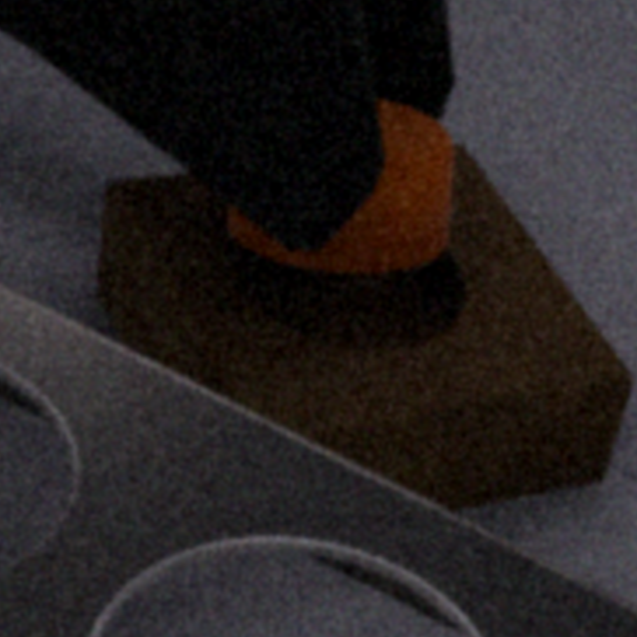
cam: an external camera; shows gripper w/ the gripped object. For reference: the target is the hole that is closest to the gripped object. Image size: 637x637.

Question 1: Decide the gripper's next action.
Tilt the gripped object's top 7° to the right and 15° nearer to the camera, pivoting on its leading end. Move the gripped object 1.8 mm to the right. Then push it straight in.
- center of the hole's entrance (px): (350, 273)
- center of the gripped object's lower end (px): (338, 232)
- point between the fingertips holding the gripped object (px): (433, 116)
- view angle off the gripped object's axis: 69°
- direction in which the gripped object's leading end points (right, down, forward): [-0.15, 0.88, 0.46]
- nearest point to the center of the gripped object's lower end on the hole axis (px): (357, 237)
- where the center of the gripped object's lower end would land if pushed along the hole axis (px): (332, 268)
